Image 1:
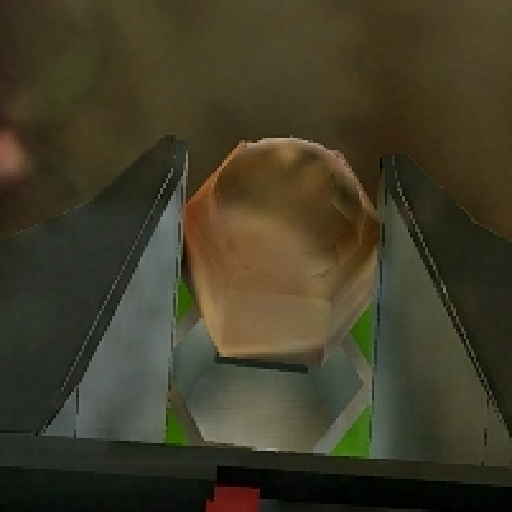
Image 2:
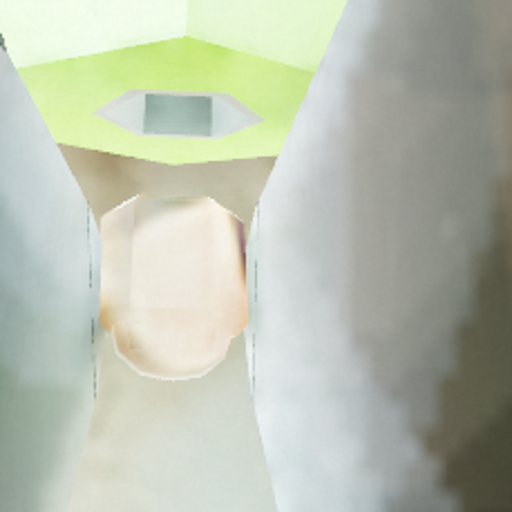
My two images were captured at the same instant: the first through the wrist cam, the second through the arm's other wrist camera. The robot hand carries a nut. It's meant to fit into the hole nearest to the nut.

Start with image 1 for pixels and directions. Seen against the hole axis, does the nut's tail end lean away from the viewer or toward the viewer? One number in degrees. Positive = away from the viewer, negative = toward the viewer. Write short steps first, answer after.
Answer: If it were straight, the nut would be seen about 38° from end-on
It's seen about 31° from end-on
Its tail end leans 38 - 31 = 7° toward the viewer, so its leading end points away from the viewer
Answer: -7
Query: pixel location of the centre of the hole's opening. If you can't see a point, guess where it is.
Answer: [263, 372]
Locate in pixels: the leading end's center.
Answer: [276, 293]
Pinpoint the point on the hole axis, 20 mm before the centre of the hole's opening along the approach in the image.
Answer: [279, 251]
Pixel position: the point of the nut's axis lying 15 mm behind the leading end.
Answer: [286, 211]
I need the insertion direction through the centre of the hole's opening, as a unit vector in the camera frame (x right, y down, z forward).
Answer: [-0.05, 0.72, 0.69]
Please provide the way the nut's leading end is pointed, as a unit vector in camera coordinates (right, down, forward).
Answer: [-0.02, 0.63, 0.78]
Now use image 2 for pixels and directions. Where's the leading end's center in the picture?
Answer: [172, 212]
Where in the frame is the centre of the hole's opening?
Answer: [178, 116]
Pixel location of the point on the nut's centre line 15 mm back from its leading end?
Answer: [170, 330]
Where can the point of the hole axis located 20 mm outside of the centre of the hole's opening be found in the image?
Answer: [173, 261]
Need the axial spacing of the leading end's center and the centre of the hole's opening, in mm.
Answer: 13.7
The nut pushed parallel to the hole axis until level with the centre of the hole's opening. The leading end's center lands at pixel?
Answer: [176, 116]
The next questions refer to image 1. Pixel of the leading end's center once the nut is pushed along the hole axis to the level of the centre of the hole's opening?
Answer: [266, 374]
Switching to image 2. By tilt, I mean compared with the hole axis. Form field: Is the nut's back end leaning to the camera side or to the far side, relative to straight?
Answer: The back end leans 8° to the camera side.
